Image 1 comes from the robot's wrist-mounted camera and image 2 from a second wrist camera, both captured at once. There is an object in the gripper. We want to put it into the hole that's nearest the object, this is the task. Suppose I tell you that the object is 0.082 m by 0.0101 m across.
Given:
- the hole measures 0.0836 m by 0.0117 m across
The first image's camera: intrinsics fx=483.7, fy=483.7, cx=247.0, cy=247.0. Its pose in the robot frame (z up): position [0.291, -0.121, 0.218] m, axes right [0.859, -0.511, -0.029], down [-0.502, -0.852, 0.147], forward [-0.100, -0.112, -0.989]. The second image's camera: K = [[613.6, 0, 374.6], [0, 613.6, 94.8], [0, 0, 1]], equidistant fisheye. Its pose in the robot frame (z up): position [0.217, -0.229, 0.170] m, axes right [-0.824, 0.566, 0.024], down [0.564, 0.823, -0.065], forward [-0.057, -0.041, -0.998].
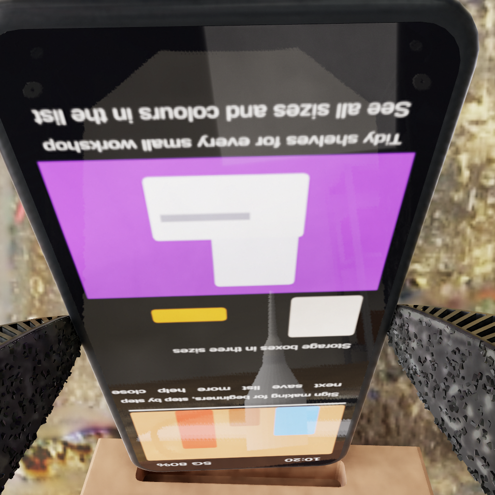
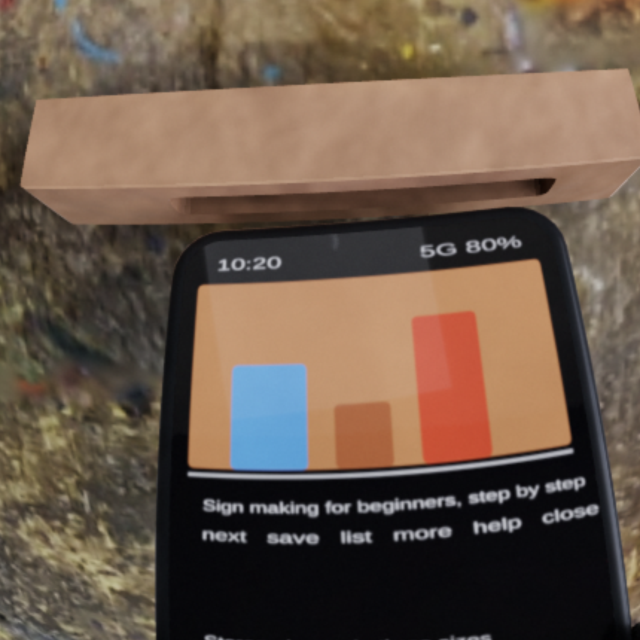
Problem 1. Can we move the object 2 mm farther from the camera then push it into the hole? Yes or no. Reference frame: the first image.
No. That move goes the wrong way. Swing the object's back end 11° farther from the camera, pivoting on its leading end. Roll it 4° clockwise, as seen from its back end. Shift the object 2 mm closer to the camera. Then push it straight in.

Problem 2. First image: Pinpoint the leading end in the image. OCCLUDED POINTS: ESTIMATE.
x=240, y=458

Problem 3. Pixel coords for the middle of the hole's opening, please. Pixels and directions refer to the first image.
x=240, y=470

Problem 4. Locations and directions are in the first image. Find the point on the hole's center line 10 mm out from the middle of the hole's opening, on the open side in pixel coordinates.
x=240, y=455

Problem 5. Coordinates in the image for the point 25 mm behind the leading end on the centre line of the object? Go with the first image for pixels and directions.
x=239, y=429

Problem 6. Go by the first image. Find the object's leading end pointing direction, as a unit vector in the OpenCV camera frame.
[0.01, 0.72, 0.70]

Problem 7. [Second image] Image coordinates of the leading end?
x=365, y=227

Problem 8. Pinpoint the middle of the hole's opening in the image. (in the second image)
x=362, y=199

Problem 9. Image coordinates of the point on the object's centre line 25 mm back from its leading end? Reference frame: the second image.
x=371, y=340

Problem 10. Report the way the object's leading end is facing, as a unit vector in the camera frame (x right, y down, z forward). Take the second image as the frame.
[-0.05, -0.77, 0.64]

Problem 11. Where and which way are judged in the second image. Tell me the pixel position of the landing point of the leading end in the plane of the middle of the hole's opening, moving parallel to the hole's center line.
x=363, y=202

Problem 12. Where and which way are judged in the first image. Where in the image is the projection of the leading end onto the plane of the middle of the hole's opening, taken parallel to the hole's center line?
x=240, y=466
